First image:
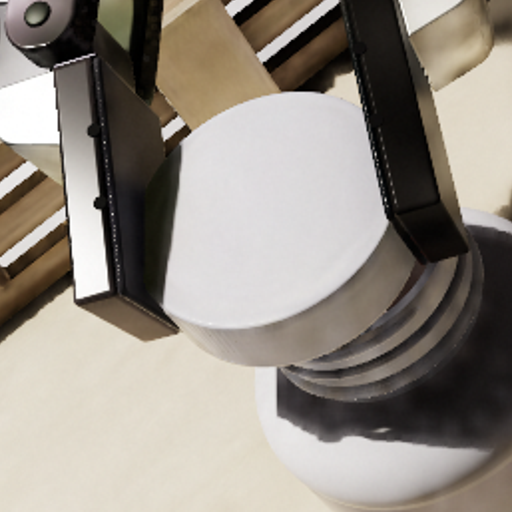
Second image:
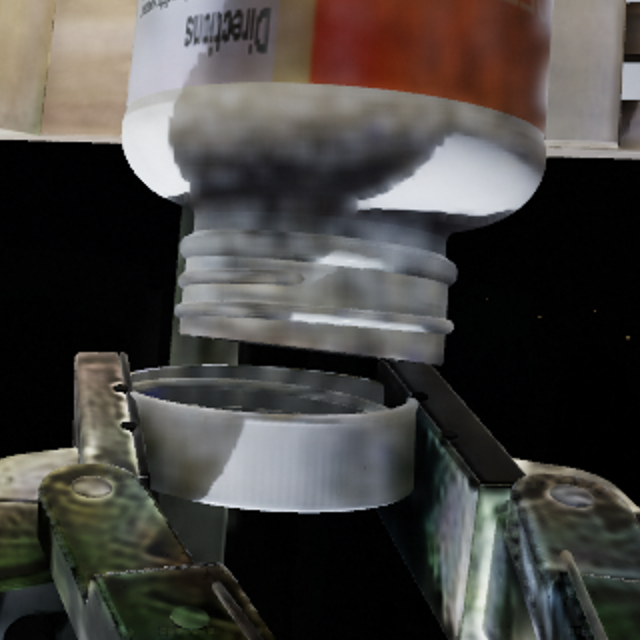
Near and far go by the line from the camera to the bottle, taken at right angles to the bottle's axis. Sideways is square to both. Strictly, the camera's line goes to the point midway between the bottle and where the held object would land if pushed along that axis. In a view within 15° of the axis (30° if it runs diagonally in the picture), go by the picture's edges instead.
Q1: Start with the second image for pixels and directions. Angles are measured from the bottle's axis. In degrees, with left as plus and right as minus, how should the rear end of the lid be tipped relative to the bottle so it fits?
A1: +3.8°
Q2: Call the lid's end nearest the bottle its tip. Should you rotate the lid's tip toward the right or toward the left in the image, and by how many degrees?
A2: Toward the right, 3.8°
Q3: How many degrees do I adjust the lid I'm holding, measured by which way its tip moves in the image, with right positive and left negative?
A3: 3.8°
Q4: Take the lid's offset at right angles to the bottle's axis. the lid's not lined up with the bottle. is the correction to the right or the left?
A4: to the right
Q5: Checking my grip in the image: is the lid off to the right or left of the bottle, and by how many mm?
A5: Left, 5.4 mm
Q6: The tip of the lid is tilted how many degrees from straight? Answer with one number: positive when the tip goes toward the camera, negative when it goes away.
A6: +7.9°
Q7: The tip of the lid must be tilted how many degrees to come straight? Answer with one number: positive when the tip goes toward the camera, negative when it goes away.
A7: -7.9°
